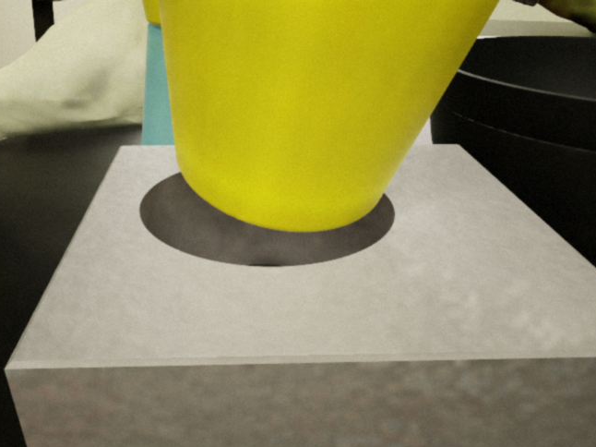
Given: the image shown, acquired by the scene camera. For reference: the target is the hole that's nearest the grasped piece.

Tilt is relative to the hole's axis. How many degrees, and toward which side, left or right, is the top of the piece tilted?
9 degrees, right
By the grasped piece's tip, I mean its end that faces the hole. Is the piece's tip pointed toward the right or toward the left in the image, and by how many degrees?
Toward the left, 9°
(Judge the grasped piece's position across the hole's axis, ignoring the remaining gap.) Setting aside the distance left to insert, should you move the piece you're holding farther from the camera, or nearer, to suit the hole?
Nearer
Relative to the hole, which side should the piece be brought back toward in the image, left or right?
Left
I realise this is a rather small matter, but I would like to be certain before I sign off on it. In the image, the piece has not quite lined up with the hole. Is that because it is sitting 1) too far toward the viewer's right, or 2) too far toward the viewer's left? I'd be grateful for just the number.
1
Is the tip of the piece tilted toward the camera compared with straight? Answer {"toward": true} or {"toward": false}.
{"toward": false}
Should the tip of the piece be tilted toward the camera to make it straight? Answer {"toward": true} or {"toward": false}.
{"toward": true}
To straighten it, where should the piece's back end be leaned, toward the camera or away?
It should be leaned away from the camera.
